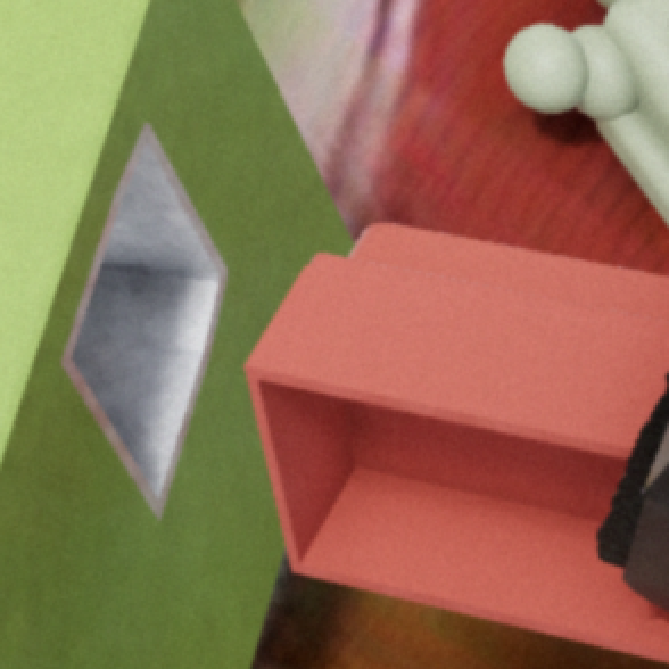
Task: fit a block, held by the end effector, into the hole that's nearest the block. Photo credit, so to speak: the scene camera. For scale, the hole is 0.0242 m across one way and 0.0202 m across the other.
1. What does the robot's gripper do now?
Tilt the block's rear end 4.4 degrees up in the image and 3.6 degrees away from the camera, pivoting on its leading end. Roll it 17.2 degrees counterclockwise, as seen from its rear end. Shift the block 4 mm up in the image and 2 mm away from the camera. Then guide it straight in.
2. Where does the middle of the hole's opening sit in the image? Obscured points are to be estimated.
(150, 319)
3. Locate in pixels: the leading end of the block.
(318, 387)
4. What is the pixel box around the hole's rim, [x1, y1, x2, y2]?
[71, 133, 224, 500]
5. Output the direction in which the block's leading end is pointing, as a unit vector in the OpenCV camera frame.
[-0.85, -0.16, 0.51]
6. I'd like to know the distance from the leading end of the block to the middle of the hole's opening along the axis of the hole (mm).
15
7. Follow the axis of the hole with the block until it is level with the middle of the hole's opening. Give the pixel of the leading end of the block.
(135, 363)
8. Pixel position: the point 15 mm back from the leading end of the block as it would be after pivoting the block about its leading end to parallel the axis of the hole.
(504, 411)
